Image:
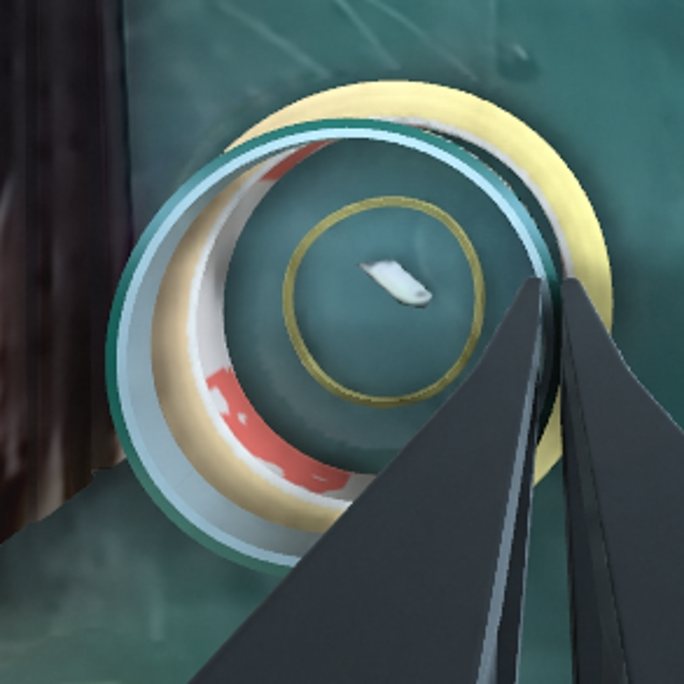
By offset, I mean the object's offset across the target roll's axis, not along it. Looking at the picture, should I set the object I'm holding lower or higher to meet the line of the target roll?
higher
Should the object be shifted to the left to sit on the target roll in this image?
No
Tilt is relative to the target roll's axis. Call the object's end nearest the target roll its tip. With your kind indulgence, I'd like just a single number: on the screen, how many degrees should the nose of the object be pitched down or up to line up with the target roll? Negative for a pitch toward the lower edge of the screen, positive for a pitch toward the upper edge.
-3°
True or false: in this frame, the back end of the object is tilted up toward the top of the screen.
False
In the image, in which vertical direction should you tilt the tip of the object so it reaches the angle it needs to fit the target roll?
Down
